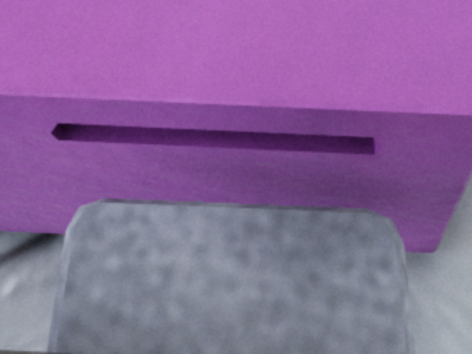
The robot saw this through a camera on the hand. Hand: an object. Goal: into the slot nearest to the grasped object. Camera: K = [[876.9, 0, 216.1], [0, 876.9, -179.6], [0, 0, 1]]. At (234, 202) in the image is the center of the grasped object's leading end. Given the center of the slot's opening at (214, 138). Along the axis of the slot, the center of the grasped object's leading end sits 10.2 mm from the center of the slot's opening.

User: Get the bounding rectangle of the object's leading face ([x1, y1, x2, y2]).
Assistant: [84, 193, 386, 212]

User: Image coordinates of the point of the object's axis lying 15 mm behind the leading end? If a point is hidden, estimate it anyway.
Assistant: (232, 292)

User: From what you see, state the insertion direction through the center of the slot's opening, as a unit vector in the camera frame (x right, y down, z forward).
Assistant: [0.05, -0.72, 0.69]

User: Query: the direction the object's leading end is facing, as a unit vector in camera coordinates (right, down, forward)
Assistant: [0.04, -0.70, 0.71]

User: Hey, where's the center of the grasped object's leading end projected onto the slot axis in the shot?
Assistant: (211, 194)

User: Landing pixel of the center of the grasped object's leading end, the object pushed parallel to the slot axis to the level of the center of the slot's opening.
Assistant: (236, 148)

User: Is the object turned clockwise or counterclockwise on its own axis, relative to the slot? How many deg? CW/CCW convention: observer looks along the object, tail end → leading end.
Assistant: 0°

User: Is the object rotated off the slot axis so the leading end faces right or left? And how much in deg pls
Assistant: 1° left

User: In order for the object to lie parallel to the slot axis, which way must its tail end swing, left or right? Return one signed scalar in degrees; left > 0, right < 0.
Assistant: 1

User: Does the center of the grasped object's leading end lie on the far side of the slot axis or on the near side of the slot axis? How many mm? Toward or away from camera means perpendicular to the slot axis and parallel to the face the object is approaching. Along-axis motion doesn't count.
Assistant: 3.5 mm to the far side

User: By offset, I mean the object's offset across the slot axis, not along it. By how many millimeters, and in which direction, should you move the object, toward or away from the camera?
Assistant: 3.5 mm toward the camera

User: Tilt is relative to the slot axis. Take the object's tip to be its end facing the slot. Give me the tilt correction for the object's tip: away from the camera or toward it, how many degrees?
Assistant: Toward the camera, 2°

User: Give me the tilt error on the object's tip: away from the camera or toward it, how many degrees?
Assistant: Away from the camera, 2°

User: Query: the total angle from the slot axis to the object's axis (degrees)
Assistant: 2

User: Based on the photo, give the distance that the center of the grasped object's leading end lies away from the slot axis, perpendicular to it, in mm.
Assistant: 5.5
